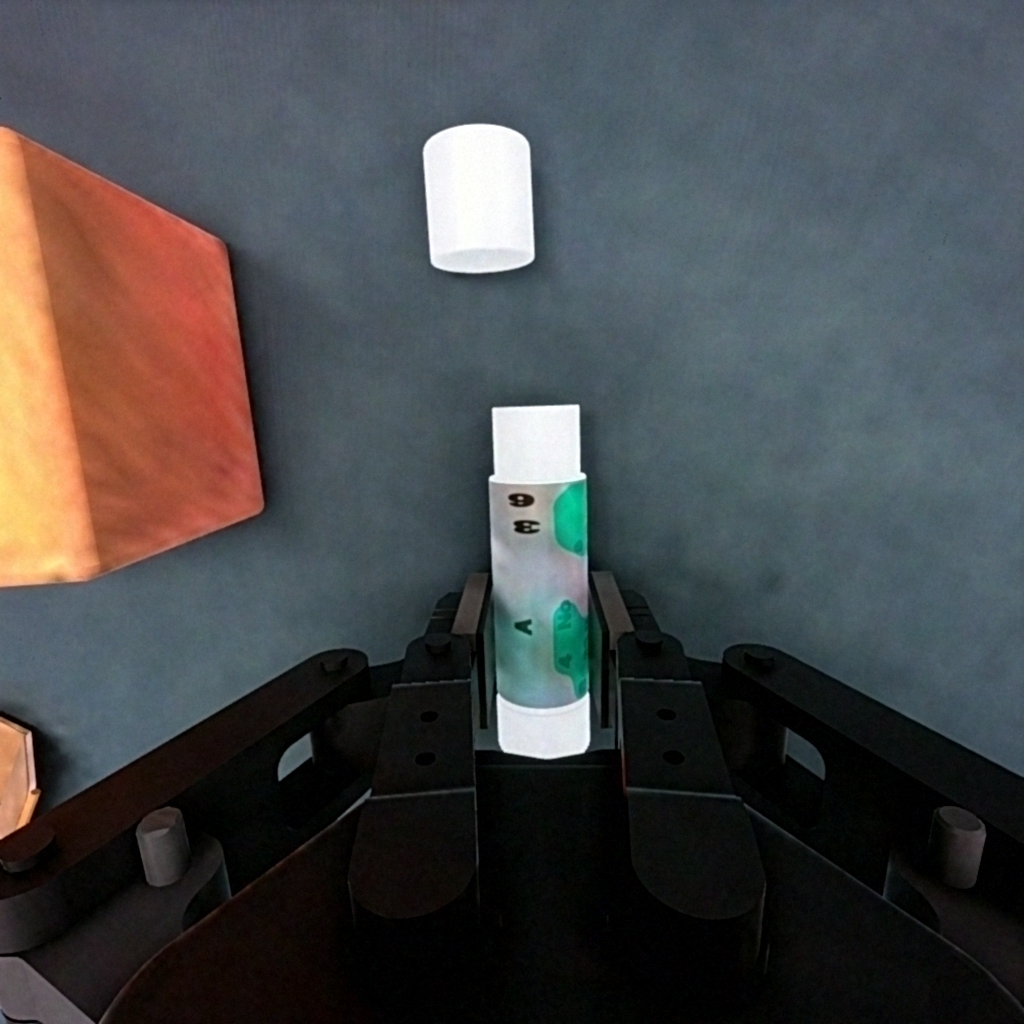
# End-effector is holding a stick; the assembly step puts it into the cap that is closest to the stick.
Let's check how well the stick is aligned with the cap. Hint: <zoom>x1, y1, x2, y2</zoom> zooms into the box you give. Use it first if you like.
<zoom>220, 230, 790, 800</zoom>
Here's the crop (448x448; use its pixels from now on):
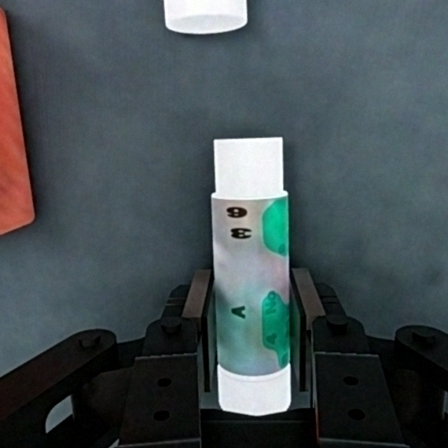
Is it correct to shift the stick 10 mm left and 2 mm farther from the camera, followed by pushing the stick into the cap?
Yes. It's already straight, so go ahead.
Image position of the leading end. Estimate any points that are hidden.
(248, 138)
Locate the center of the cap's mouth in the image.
(206, 24)
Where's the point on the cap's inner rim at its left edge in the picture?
(171, 26)
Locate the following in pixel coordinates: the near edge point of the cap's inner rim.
(204, 15)
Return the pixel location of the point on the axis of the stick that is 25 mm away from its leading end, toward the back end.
(250, 221)
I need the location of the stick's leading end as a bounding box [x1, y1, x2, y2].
[214, 137, 281, 139]
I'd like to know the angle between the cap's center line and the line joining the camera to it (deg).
77
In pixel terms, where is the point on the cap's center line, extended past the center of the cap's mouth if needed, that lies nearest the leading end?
(213, 140)
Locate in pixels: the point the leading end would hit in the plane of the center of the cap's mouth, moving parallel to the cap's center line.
(242, 20)
